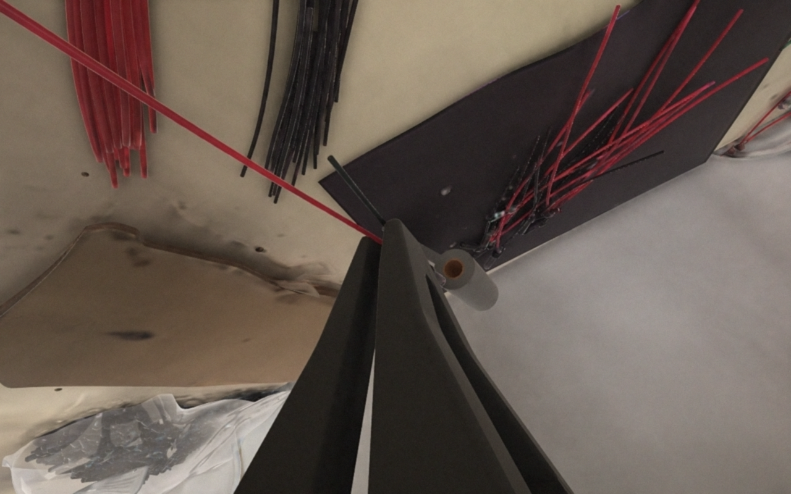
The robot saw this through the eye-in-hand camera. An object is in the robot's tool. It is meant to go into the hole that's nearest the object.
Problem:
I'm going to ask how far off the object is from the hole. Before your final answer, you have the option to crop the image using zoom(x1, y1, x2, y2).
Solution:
zoom(380, 240, 490, 350)
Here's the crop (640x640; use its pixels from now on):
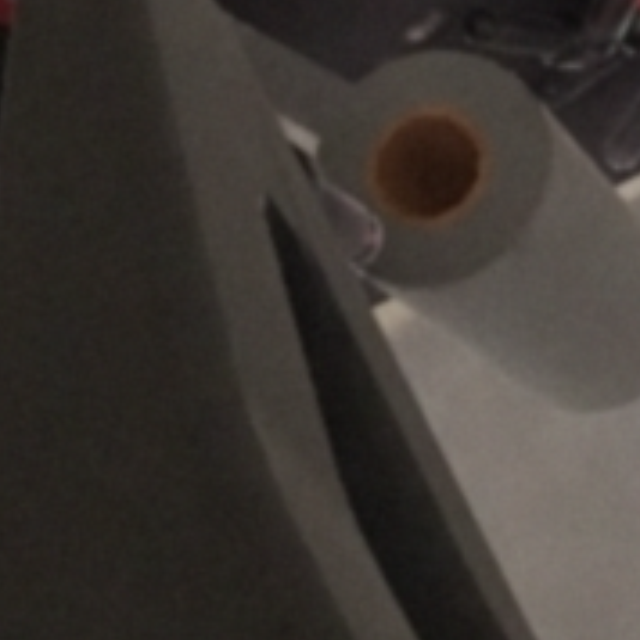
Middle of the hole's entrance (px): (427, 166)
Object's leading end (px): (358, 241)
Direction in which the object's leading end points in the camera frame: [0.49, 0.34, 0.80]
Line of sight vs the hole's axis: 26.6°

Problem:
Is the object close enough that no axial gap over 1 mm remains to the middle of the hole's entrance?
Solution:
No
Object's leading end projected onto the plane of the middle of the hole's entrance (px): (419, 288)

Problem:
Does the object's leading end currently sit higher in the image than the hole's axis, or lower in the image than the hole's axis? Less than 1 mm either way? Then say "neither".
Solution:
Lower

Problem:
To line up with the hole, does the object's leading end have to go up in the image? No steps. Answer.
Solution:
Yes

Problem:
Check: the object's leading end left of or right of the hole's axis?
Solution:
Left

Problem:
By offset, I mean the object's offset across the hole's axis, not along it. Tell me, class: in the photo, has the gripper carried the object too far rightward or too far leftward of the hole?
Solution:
It has carried it too far leftward.
